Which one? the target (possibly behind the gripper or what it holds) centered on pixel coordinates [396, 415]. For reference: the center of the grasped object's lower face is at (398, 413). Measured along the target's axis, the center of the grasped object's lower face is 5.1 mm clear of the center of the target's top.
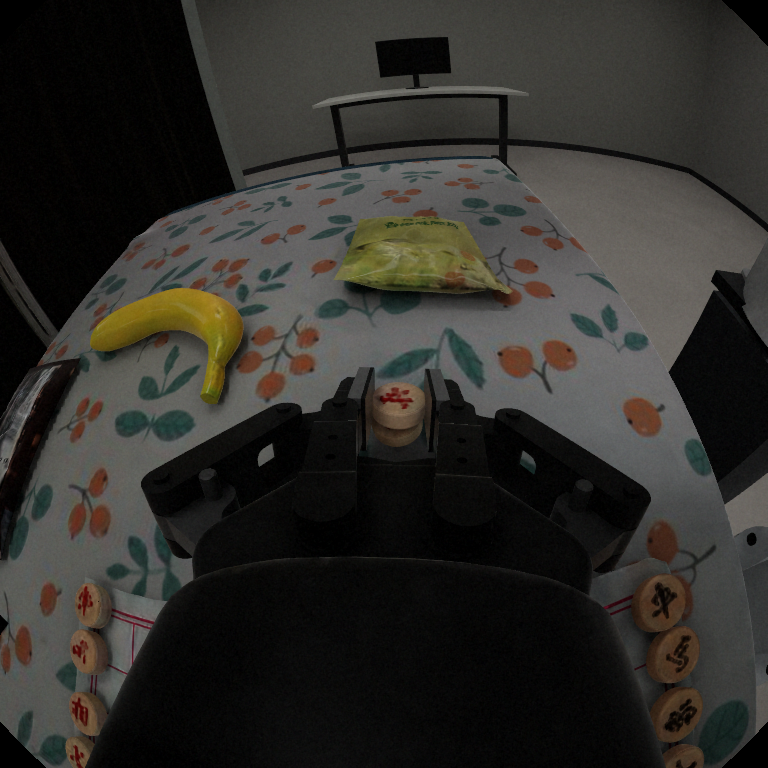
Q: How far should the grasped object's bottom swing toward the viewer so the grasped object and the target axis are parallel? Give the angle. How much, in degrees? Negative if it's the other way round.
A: -15

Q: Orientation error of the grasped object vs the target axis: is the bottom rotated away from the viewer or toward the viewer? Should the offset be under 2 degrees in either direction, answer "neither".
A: toward

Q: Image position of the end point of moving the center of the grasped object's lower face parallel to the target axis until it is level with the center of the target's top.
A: (399, 419)

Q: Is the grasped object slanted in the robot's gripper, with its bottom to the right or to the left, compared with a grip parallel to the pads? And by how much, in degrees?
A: 0 degrees

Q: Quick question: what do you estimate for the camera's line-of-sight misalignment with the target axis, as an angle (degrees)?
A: 35 degrees

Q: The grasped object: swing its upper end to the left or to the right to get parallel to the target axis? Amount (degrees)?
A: left, 8 degrees

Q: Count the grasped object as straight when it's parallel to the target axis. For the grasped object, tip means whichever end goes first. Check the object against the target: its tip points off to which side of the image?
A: Left

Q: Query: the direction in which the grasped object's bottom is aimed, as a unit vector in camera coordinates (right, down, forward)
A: [0.01, 0.83, 0.56]

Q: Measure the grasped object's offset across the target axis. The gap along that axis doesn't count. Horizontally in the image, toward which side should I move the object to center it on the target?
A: The left.

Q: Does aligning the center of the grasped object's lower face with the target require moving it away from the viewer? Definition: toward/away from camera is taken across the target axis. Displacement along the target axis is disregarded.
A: yes

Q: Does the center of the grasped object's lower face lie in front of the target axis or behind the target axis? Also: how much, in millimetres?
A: in front, 2.3 mm

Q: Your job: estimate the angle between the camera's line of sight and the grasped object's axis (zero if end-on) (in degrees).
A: 51 degrees
